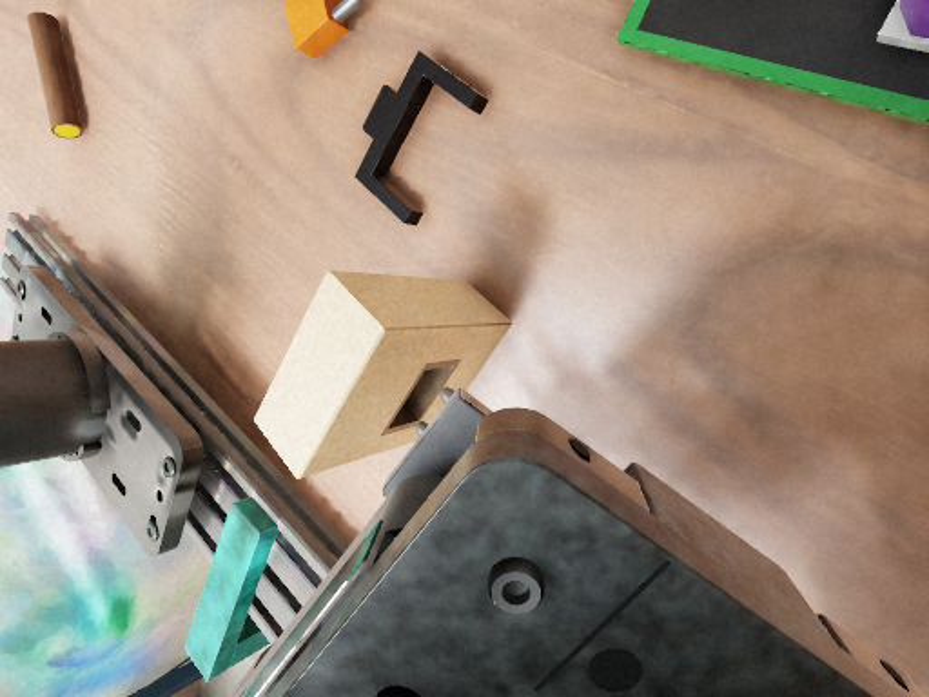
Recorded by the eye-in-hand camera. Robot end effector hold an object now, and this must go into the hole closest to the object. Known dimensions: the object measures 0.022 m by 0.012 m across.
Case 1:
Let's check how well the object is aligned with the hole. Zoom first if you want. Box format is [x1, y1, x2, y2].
[320, 280, 510, 470]
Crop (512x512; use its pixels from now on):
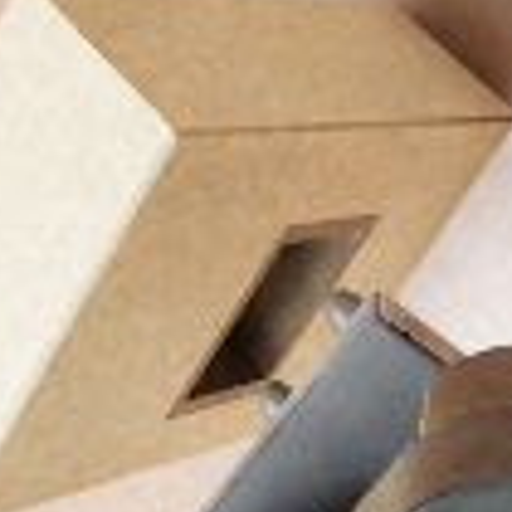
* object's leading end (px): (300, 344)
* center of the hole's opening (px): (274, 315)
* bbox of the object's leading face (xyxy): [253, 283, 347, 402]
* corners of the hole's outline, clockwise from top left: (284, 243), (364, 231), (265, 379), (183, 401)
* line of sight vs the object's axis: 67 deg
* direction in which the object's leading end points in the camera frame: [-0.65, -0.63, 0.43]
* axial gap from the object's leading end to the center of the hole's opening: 0.009 m
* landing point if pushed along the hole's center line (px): (253, 294)
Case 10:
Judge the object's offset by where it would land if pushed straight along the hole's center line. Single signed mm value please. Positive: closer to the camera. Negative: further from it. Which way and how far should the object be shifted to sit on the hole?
-9
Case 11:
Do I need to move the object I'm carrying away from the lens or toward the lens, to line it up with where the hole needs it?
I need to move it away from the lens.
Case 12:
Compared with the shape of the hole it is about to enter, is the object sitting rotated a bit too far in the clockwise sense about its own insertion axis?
Yes
